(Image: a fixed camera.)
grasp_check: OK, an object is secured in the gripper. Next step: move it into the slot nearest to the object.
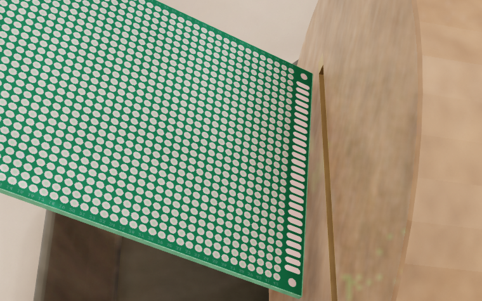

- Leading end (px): x=306, y=175
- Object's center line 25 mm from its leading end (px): x=231, y=144
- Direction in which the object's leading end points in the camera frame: [0.84, 0.38, 0.39]
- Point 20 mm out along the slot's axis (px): x=260, y=169
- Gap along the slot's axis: 6 mm
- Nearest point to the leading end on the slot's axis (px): x=307, y=175
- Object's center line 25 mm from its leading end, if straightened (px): x=221, y=164
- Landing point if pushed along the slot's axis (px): x=327, y=178
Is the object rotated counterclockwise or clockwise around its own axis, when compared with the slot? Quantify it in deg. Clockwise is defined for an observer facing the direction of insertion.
Counterclockwise, 1°
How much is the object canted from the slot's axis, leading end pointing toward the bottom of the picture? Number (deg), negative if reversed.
14
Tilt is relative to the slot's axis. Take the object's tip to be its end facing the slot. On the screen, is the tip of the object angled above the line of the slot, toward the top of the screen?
No
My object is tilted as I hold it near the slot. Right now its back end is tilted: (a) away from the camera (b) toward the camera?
b
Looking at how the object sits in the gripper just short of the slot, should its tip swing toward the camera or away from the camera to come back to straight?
Its tip should swing 11° toward the camera.
